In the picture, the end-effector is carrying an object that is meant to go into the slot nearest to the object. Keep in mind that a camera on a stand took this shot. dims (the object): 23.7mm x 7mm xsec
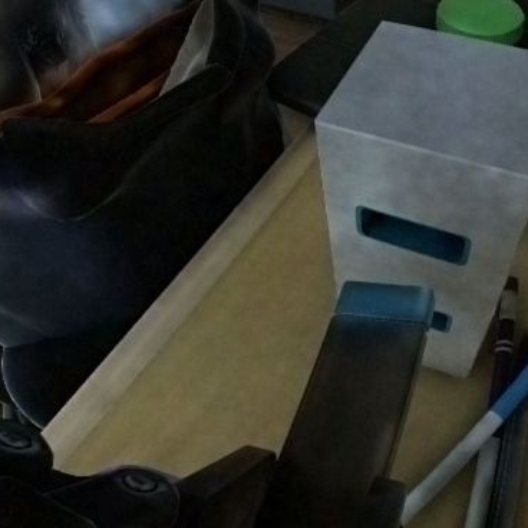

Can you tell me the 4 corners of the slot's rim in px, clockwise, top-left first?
[360, 206], [466, 238], [460, 264], [361, 234]

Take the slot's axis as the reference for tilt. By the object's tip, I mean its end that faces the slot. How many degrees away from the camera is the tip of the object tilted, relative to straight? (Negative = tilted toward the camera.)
3°

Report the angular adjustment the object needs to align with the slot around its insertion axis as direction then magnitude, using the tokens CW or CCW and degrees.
CW 13

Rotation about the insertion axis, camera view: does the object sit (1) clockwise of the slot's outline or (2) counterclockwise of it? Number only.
2

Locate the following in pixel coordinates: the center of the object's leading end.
[390, 288]

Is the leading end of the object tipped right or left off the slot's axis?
left

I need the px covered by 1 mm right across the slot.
3.7

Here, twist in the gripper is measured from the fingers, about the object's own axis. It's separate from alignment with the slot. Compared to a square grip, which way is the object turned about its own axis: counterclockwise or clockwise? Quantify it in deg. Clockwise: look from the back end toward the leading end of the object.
counterclockwise, 12°

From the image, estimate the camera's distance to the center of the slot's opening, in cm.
14.7 cm

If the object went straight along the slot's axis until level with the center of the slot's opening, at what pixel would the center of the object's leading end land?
[413, 238]

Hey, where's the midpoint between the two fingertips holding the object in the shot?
[317, 502]

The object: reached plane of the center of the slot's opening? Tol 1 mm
no
